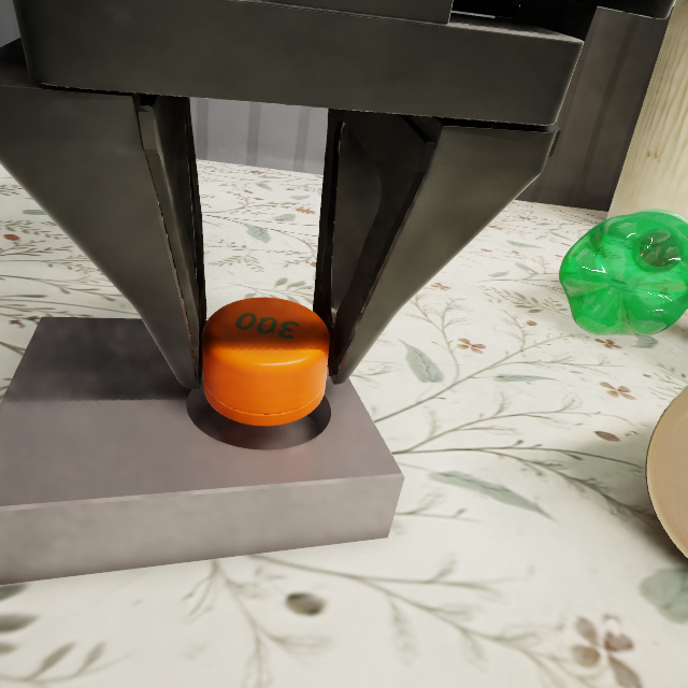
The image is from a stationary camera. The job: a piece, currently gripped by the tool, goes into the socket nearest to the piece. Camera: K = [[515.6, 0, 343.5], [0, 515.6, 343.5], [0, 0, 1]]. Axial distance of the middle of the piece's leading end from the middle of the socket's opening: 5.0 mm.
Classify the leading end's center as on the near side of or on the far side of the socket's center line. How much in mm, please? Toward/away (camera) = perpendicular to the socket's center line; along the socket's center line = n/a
Far side, 2 mm
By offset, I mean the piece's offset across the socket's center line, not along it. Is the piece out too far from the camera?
Yes
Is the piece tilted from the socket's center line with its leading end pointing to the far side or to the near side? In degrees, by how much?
Far side, 9.3 degrees
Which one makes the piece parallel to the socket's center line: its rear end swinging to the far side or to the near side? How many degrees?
Far side, 9.3 degrees
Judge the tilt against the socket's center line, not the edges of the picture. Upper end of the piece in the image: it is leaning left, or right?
left
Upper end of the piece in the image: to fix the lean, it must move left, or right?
right
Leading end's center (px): x=265, y=383
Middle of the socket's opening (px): x=260, y=404
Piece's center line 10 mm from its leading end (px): x=266, y=352
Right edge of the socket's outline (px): x=331, y=410
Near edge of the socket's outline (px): x=255, y=449
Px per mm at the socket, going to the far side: 2.2
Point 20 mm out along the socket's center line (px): x=268, y=334
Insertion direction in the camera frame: [-0.16, 0.88, 0.44]
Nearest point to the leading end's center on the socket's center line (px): x=262, y=387
